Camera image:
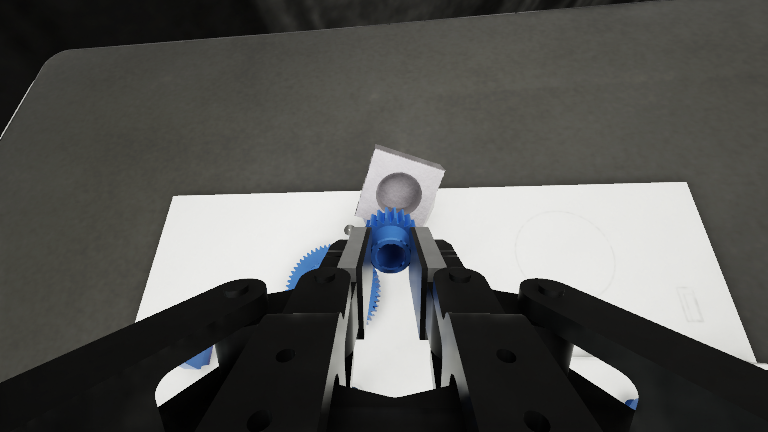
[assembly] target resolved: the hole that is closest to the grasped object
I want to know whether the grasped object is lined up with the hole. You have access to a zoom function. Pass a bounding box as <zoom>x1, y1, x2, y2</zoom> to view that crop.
<zoom>290, 150, 430, 290</zoom>
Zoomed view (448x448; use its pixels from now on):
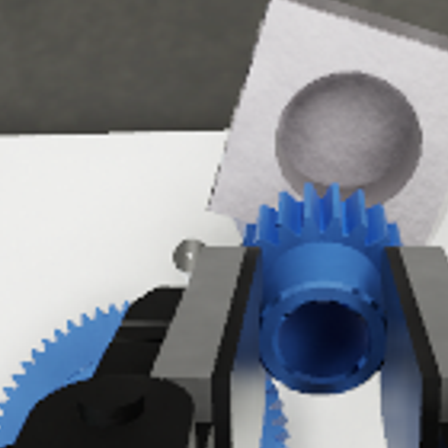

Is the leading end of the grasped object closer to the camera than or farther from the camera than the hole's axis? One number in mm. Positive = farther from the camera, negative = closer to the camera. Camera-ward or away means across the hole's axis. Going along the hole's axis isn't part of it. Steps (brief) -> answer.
Leading end at (321, 258), hole at (348, 143)
Gap along the axis ≈ 28.1 mm
Pushed straight in, it lands at (318, 188)
Its miss has a component of 41.8 px farther from the camera
Scale that way ≈ 5.94 px/mm
Offset = 41.8 / 5.94 = 7.0 mm
Answer: +7.0

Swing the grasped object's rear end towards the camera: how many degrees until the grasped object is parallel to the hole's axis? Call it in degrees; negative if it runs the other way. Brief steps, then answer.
Leading end at (321, 258)
20 mm back along its center line: (323, 340)
If it were straight, that would be at (324, 329)
The difference has a component of 11.1 px farther from the camera
At about 7.79 px/mm, that's 11.1 / 7.79 = 1.4 mm
Its rear end leans asin(1.4 / 20) = 4° that way, so its leading end points closer to the camera
Answer: +4

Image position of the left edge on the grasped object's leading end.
(238, 265)

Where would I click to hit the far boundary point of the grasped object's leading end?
(328, 329)

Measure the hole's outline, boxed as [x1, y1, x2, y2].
[275, 71, 422, 212]

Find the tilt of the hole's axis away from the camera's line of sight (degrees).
17

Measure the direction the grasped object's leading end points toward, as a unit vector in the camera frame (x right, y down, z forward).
[0.01, -0.42, 0.91]

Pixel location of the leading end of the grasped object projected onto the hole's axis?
(357, 206)

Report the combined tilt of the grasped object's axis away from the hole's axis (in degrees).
4
